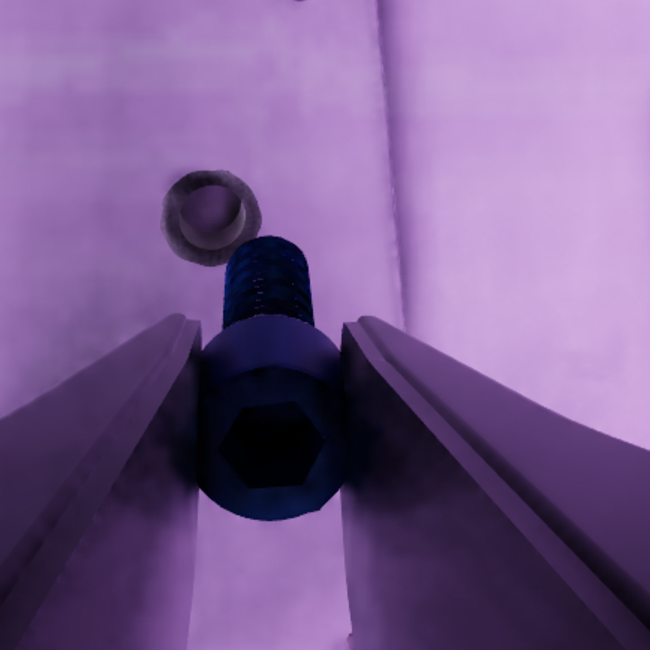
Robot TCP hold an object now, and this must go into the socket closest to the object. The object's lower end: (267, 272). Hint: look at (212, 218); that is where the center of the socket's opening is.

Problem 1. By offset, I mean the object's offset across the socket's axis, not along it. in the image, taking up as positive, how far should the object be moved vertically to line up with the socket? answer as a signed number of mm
-4.0 mm
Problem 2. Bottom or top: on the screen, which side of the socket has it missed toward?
top
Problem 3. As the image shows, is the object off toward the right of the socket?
Yes
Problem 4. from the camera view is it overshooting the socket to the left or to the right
to the right
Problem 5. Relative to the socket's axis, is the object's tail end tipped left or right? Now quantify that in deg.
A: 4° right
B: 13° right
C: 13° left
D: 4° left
D
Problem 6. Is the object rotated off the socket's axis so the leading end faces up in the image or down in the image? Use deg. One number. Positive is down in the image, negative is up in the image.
-10
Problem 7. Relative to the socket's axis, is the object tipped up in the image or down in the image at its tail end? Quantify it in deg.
10° down
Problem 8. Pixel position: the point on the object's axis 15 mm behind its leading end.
(269, 352)
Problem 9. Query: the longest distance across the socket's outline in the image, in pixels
67
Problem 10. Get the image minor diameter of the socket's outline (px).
65
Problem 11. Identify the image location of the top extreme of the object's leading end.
(267, 233)
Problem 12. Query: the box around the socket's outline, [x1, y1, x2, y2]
[179, 185, 245, 250]
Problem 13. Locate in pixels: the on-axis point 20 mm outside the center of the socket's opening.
(219, 258)
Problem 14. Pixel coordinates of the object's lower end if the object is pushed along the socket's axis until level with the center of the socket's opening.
(240, 187)
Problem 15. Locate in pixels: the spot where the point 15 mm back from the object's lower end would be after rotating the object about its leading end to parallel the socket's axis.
(282, 323)
